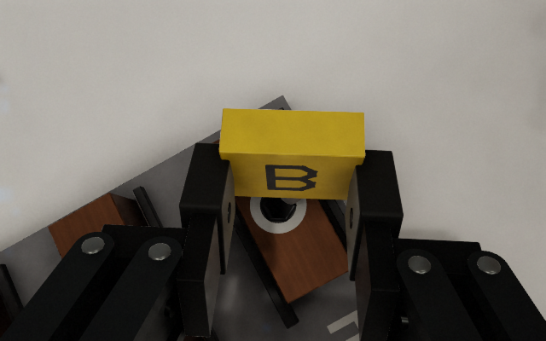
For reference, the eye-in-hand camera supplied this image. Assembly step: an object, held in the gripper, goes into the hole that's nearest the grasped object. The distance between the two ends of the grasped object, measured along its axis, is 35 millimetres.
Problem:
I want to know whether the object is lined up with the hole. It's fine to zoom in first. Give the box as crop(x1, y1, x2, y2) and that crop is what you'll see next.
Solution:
crop(200, 130, 320, 250)
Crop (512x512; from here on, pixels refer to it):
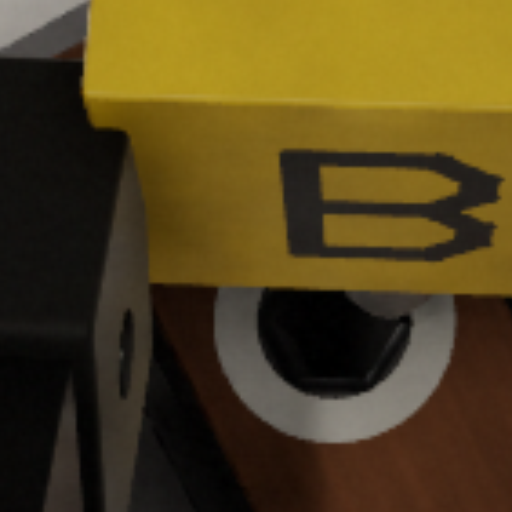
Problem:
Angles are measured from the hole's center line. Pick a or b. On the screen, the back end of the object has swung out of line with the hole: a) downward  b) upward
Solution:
b
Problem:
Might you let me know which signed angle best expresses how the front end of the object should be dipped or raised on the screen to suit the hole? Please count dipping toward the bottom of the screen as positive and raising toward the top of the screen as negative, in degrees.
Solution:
-13°
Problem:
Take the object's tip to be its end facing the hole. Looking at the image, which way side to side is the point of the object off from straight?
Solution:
Left
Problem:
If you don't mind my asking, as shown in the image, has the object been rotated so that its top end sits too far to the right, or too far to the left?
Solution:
Its top end sits 5° too far to the right.
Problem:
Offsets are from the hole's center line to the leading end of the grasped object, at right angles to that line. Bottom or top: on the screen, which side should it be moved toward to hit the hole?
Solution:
bottom
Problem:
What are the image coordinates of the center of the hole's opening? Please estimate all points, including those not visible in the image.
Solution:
x=334, y=321
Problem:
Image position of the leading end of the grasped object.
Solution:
x=389, y=281
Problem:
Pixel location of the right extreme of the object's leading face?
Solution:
x=435, y=281
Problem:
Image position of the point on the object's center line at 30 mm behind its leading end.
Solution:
x=393, y=58
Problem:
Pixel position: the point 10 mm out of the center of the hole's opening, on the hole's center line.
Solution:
x=316, y=303
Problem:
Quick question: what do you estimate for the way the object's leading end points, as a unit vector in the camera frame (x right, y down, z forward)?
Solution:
[0.02, 0.37, 0.93]
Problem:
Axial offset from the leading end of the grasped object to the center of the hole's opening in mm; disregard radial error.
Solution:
Hard to tell from nearly end-on: roughly 0 to 11 mm. A side view would settle it.
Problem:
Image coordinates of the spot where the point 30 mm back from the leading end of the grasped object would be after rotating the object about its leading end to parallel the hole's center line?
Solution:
x=338, y=202
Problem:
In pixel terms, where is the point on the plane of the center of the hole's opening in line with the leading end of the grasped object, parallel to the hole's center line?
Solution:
x=393, y=286
